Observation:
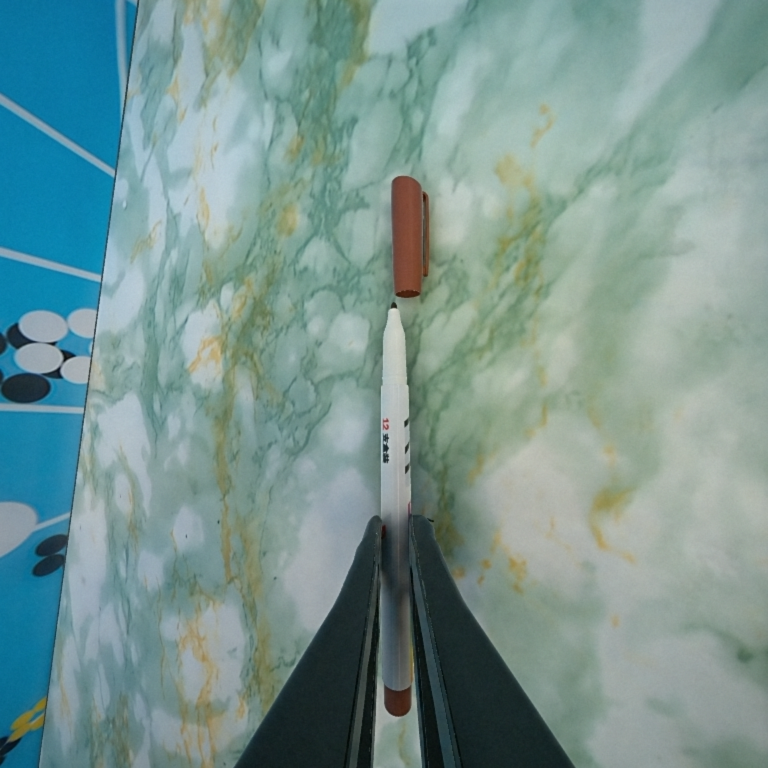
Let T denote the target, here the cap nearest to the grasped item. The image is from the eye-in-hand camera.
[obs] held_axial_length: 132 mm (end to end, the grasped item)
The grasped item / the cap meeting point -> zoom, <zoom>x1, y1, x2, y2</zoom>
<zoom>320, 270, 440, 390</zoom>
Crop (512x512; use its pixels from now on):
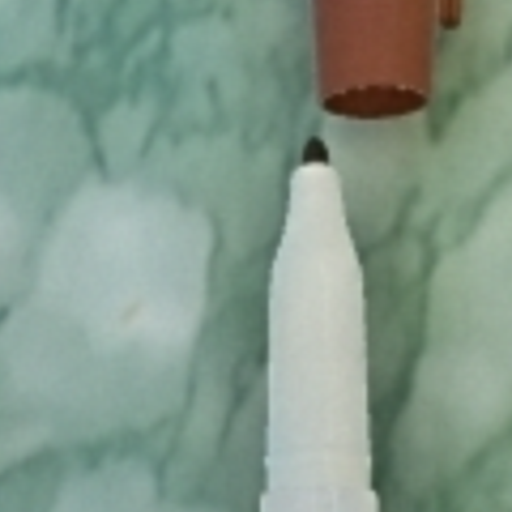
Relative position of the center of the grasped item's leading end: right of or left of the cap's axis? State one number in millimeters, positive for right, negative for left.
-5.4
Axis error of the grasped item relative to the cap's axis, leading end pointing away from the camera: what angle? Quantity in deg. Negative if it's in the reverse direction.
10
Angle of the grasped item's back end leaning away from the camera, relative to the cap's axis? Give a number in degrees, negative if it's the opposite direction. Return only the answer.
-10
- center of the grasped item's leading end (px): [315, 137]
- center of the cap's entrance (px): [375, 103]
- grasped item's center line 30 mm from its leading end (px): [318, 464]
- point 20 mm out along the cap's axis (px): [377, 324]
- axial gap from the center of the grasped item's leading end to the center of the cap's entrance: 3.1 mm
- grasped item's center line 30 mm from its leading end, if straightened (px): [319, 469]
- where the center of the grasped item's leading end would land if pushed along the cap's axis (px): [314, 103]
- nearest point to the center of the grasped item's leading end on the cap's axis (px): [375, 137]
